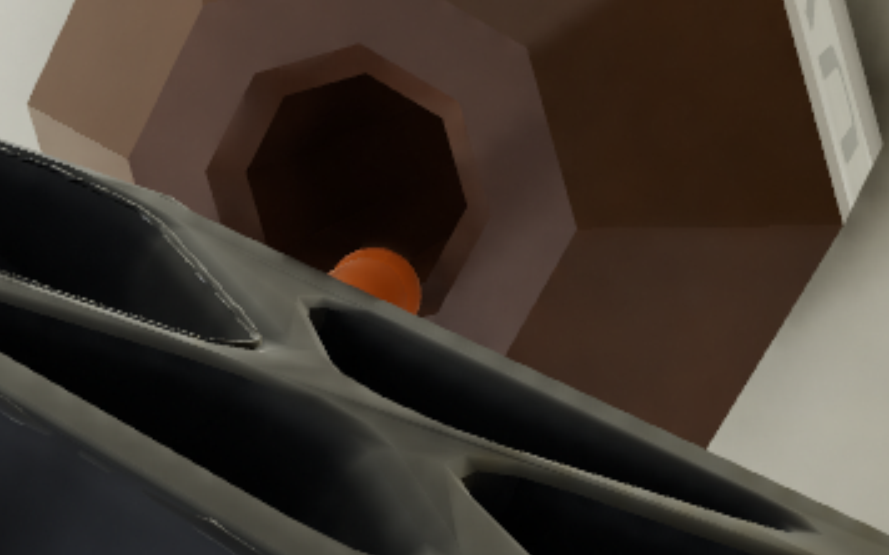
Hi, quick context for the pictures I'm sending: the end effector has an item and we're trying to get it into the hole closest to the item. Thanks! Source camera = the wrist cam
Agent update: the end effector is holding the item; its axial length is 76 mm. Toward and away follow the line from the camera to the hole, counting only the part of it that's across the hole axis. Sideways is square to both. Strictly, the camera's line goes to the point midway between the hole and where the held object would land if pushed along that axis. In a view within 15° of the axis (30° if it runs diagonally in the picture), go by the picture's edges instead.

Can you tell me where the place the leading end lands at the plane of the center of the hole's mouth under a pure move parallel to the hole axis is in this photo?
(391, 283)

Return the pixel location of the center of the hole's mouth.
(345, 193)

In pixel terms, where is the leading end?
(387, 285)

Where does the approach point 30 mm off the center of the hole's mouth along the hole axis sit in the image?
(85, 317)

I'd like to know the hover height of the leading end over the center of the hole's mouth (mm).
0.6 mm

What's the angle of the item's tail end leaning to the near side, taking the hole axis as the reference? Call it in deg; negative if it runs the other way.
0.0

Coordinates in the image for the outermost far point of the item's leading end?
(352, 304)

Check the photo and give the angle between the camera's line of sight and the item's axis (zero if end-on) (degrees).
20.5 deg
